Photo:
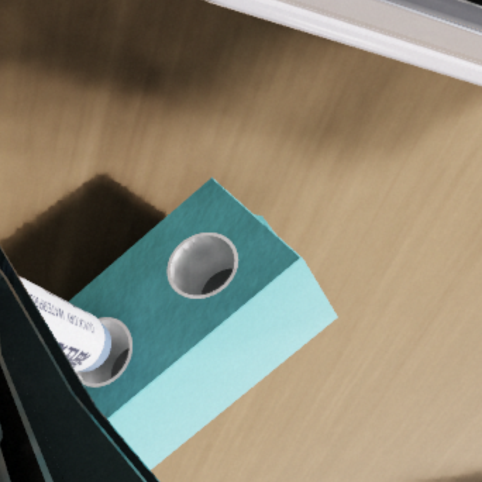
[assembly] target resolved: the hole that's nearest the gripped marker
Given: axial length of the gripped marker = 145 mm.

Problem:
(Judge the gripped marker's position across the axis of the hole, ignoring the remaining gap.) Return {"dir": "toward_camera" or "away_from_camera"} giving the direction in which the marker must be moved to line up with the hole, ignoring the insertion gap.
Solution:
{"dir": "toward_camera"}
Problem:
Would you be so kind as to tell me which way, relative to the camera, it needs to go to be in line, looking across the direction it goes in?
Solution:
Toward the camera
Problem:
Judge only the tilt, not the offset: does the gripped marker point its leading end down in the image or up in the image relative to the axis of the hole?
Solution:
Up
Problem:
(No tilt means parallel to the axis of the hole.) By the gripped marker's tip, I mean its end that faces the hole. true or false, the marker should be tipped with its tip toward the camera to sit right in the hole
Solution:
true
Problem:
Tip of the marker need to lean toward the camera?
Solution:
Yes
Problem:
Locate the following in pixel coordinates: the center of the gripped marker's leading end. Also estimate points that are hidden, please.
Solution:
(88, 345)
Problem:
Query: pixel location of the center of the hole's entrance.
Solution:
(99, 351)
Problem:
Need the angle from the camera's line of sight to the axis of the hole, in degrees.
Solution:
32
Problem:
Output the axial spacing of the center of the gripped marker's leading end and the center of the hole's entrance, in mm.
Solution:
3.6
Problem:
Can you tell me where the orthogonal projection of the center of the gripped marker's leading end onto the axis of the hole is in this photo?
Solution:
(94, 347)
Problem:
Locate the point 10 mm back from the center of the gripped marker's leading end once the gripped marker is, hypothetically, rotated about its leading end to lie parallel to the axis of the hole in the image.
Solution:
(70, 335)
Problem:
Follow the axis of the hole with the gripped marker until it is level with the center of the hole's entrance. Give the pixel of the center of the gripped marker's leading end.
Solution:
(93, 349)
